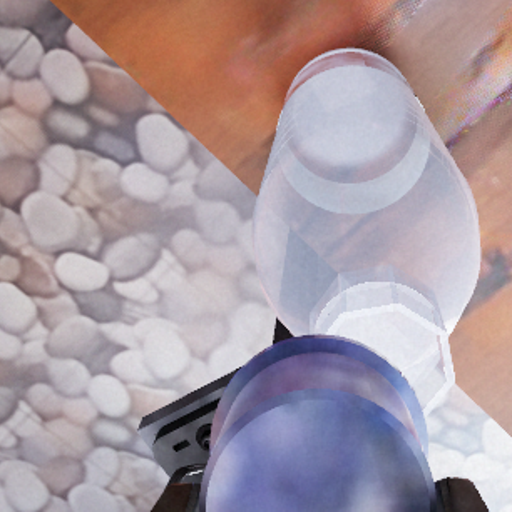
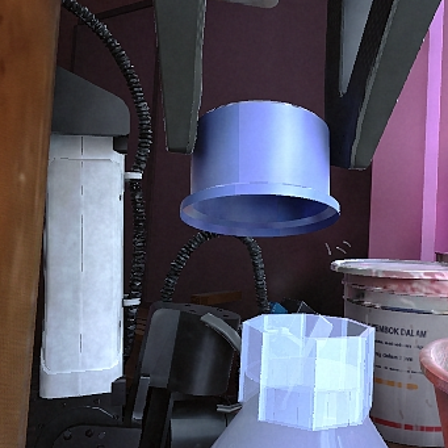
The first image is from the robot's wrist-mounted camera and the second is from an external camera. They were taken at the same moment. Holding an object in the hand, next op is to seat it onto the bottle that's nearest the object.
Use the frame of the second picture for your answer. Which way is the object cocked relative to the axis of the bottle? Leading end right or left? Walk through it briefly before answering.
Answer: Leading end at (260, 218)
20 mm back along its center line: (260, 131)
If it were straight, that would be at (265, 124)
The difference has a component of 5.6 px left
At about 4.62 px/mm, that's 5.6 / 4.62 = 1.2 mm
Its back end leans asin(1.2 / 20) = 3° that way, so its leading end points right
Answer: right

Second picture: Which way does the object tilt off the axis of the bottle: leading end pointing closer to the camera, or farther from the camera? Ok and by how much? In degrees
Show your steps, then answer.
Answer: If it were straight, the object would be seen about 91° from end-on
It's seen about 105° from end-on
Its back end leans 105 - 91 = 14° farther from the camera, so its leading end points closer to the camera
Answer: 14 degrees closer

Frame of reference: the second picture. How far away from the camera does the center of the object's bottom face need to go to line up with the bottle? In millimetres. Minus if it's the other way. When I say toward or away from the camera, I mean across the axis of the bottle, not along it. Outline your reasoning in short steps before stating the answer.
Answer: The second picture: leading end at (260, 218), bottle at (309, 325)
The first picture: leading end at (319, 440), bottle at (382, 369)
Let g be the gap along the axis, d the offset away from the second picture's camera, and s the offset to the right in the second picture
s ≈ -11.5 mm
In the second picture it looks 20.9 mm out along the axis: 0.98 g + 0.19 d + 0.01 s = 20.9
In the first picture it looks 9.3 mm out along the axis: 0.56 g - 0.77 d + 0.31 s = 9.3
Solving: g = 21.6 mm, d = -1.0 mm
Answer: 1.0
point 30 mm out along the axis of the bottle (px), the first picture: (398, 490)
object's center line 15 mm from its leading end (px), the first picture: (318, 490)
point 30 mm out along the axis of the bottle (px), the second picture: (316, 182)
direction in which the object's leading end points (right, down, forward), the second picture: [0.01, 0.95, -0.30]
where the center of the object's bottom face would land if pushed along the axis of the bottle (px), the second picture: (254, 323)
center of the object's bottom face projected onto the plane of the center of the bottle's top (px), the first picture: (320, 360)

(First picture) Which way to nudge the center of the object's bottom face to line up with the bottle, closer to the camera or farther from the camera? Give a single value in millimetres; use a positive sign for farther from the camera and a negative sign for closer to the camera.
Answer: 2.4

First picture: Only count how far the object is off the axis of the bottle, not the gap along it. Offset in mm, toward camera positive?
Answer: 2.4 mm
